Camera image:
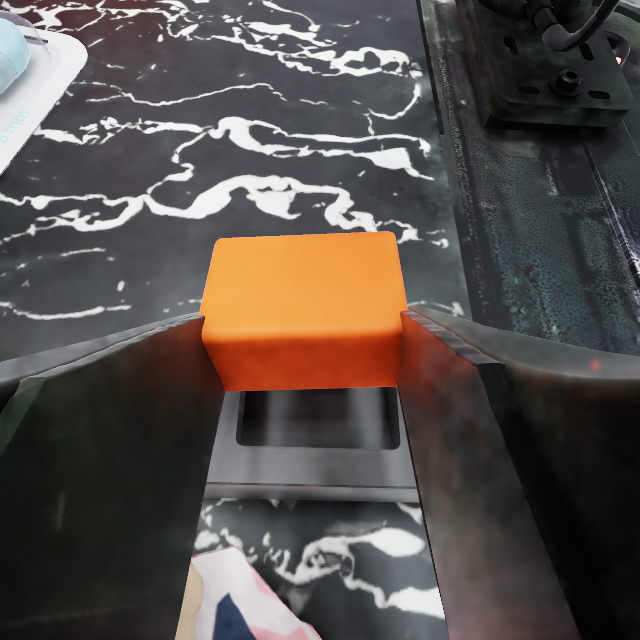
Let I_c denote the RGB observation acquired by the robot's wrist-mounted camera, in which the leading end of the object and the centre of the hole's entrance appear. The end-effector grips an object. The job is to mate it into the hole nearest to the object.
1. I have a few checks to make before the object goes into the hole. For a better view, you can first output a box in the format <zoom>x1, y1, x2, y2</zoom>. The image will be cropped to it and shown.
<zoom>130, 180, 490, 540</zoom>
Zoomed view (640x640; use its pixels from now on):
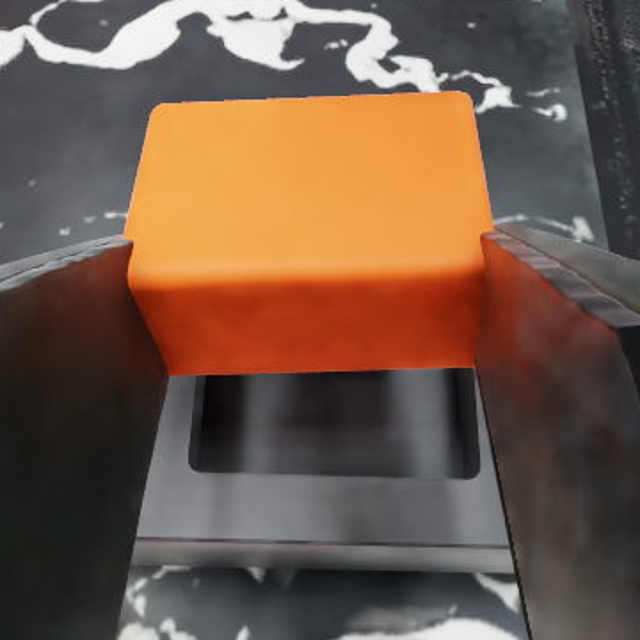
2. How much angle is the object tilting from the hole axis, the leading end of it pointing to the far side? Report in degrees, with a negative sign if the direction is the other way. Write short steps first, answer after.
If it were straight, the object would be seen about 27° from end-on
It's seen about 38° from end-on
Its top leans 38 - 27 = 11° to the far side, so its leading end points to the near side
=> -11
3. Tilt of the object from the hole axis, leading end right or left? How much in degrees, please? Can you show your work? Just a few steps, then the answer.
Leading end at (319, 282)
20 mm back along its center line: (308, 184)
If it were straight, that would be at (325, 210)
The difference has a component of 20.9 px left
At about 8.08 px/mm, that's 20.9 / 8.08 = 2.6 mm
Its top leans asin(2.6 / 20) = 7° that way, so its leading end points right
=> Right, 7°
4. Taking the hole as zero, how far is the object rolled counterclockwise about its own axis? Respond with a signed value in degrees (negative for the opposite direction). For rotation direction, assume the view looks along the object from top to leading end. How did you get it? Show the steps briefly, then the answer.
Across its leading end, its midline runs from (168, 287) to (472, 277)
Matched to the hole, that would run from (168, 286) to (472, 279)
So it's rolled about 1° counterclockwise
=> +1
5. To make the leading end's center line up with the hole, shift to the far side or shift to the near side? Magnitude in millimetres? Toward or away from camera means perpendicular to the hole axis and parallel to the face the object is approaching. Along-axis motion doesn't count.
Near side, 5.8 mm
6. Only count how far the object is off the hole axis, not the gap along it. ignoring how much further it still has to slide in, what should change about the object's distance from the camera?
make it closer
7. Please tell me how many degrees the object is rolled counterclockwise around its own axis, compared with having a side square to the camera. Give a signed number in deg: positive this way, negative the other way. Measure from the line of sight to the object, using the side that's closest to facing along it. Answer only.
-6
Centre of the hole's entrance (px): (336, 373)
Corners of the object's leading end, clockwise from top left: (181, 208), (461, 198), (485, 372), (152, 382)
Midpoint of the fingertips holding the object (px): (310, 217)
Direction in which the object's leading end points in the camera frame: [0.05, 0.65, 0.76]
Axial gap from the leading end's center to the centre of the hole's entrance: 20.3 mm
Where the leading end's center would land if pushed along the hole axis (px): (314, 337)
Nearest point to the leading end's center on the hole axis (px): (345, 323)
